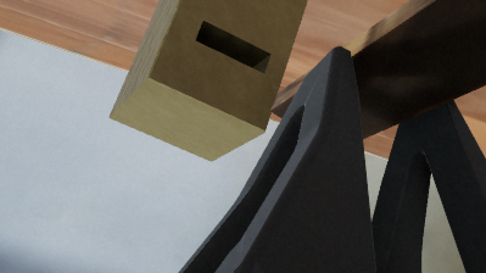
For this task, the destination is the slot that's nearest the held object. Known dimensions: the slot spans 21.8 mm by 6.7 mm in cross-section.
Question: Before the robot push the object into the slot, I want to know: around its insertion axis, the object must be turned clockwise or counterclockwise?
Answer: Counterclockwise

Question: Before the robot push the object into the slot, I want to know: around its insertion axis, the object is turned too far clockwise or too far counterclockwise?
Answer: Too far clockwise

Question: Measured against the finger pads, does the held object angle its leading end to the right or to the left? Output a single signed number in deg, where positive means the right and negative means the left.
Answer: 0

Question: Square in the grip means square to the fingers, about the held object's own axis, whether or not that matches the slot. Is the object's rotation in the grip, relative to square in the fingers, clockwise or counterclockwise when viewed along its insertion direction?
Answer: Clockwise

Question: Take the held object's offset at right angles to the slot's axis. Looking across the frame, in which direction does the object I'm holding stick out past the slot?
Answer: To the right.

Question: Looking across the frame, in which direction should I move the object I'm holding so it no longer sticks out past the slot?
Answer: To the left.

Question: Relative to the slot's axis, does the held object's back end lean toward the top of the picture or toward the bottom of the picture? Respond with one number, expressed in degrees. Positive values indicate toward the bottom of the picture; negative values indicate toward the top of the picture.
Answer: -1

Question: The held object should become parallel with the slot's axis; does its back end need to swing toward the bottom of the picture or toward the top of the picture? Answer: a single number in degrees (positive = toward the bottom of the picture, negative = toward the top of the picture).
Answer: 1

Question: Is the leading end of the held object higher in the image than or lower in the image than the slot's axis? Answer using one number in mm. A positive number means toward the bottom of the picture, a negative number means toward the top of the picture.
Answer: 24

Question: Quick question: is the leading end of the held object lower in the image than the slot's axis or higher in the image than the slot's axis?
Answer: Lower

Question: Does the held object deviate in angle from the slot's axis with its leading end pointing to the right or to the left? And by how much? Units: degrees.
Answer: 1° right

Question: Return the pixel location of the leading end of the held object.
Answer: [306, 122]

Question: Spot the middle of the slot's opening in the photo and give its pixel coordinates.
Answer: [234, 47]

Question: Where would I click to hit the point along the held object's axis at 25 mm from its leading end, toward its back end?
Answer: [354, 96]

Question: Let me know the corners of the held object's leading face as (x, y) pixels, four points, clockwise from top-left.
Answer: [277, 92], [342, 132], [334, 152], [268, 111]

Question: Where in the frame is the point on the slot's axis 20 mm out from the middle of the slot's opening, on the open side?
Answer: [263, 23]

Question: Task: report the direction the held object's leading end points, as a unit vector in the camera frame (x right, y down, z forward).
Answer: [-0.47, 0.31, 0.83]

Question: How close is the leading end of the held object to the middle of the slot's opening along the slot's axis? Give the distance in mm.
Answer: 18 mm

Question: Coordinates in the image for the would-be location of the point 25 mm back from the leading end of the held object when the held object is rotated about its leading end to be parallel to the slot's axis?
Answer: [355, 97]

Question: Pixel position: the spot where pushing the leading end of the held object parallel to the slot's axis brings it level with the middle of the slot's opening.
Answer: [277, 137]
